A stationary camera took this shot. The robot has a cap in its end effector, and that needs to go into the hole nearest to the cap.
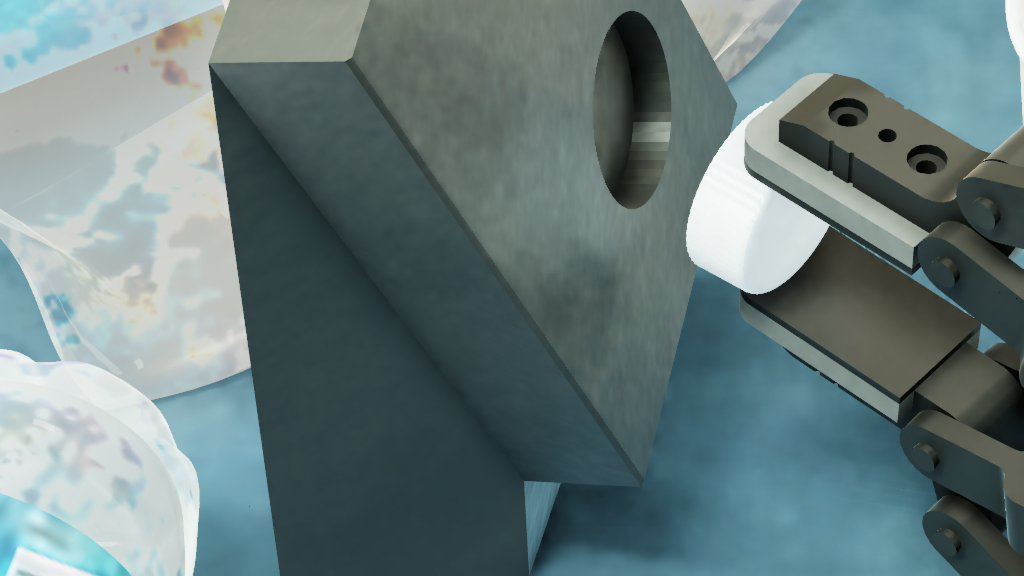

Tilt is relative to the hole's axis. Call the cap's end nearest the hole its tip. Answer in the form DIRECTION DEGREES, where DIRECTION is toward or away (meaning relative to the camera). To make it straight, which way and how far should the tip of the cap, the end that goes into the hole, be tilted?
toward 5.3
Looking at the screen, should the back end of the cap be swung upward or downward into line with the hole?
upward
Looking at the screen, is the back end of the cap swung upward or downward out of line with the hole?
downward
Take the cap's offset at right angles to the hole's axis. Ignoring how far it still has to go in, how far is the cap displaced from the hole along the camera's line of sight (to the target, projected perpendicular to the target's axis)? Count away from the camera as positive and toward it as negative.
+4 mm
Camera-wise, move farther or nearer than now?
Nearer
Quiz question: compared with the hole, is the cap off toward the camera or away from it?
Away from it
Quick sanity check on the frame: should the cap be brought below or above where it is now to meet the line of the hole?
Above
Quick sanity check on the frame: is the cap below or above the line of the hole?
Below
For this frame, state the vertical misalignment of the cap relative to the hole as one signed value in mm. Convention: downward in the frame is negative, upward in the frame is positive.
-12 mm
